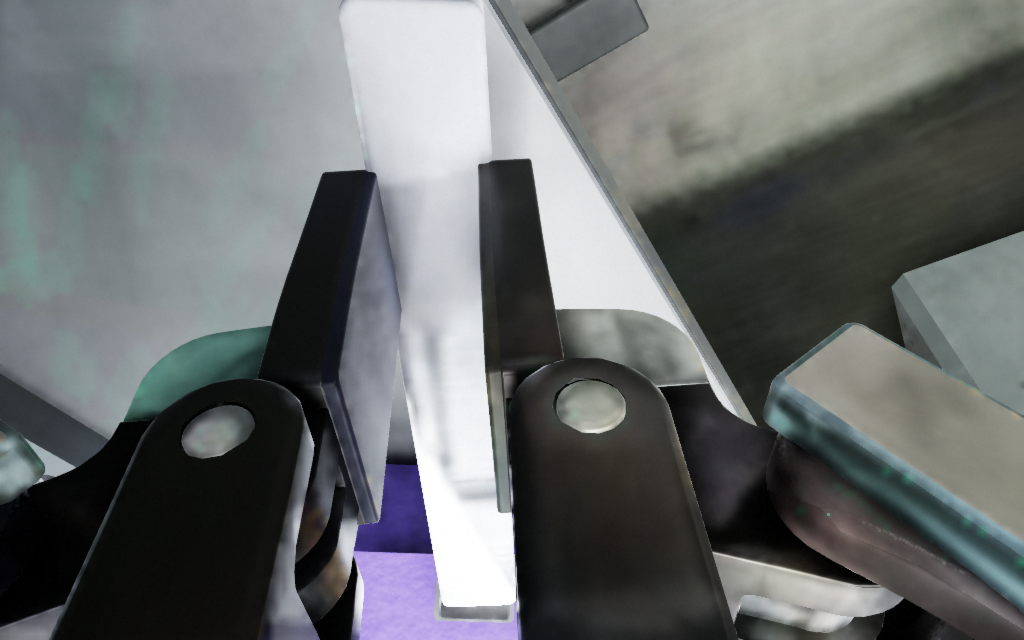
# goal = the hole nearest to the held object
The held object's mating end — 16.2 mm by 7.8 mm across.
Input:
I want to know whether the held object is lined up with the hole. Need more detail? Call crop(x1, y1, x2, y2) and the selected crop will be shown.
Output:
crop(320, 360, 600, 640)
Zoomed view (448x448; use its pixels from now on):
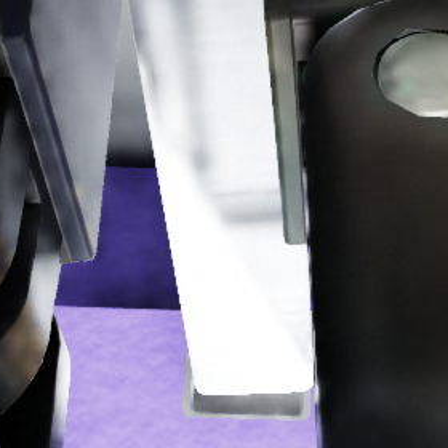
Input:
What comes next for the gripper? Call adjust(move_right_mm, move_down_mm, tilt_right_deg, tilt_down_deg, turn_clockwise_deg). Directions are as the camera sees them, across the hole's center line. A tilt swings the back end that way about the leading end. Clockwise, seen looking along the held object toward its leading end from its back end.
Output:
adjust(-1.2, -1.9, 4, 17, 5)
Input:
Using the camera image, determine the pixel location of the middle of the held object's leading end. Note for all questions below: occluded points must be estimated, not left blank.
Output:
(256, 371)
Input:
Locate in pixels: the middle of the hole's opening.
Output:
(247, 383)
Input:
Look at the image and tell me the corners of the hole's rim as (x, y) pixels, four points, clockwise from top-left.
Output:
(193, 351), (304, 355), (303, 416), (188, 413)
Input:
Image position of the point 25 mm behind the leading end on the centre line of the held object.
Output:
(245, 265)
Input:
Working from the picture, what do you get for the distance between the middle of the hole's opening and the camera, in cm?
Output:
18.1 cm
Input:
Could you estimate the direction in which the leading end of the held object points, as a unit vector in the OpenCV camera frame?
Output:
[0.03, 0.78, 0.63]
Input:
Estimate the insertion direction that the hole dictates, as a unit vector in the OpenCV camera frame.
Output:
[-0.05, 0.56, 0.83]
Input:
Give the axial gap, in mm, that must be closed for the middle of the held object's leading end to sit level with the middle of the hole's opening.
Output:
Hard to tell when looking along the axis: probably 5 to 24 mm. A look from the side would help.
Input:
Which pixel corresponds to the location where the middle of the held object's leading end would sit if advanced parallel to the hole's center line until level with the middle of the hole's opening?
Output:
(255, 397)
